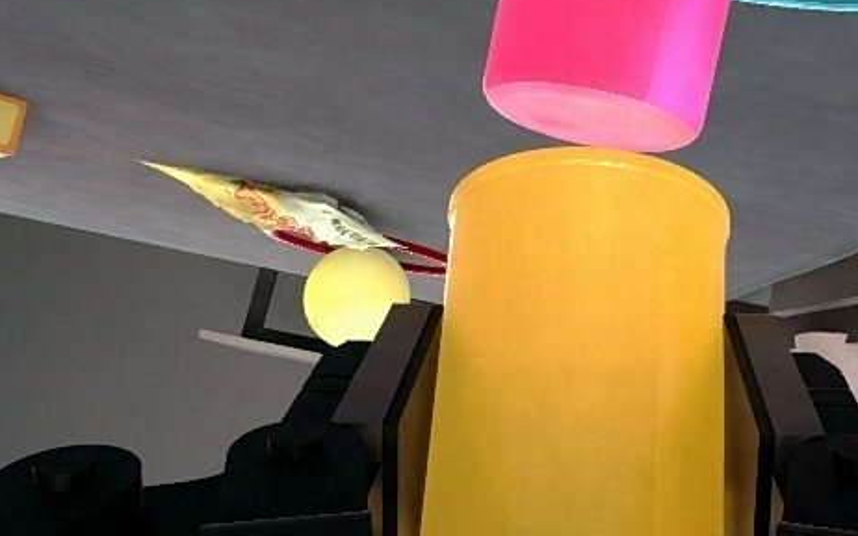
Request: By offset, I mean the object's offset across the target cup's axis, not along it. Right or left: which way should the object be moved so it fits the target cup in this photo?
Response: left
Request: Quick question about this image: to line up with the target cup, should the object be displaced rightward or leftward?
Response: It should be displaced leftward.
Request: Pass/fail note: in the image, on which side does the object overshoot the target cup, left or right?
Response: Right
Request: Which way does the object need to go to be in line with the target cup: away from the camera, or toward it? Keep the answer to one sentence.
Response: It needs to go toward the camera.
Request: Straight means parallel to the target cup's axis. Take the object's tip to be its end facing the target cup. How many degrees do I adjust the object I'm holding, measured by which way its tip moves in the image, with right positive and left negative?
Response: 7°
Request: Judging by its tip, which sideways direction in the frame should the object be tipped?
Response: Right
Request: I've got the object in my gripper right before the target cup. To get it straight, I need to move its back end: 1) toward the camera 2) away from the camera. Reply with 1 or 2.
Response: 2
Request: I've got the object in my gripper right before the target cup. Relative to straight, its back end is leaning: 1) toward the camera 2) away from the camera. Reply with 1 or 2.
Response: 1
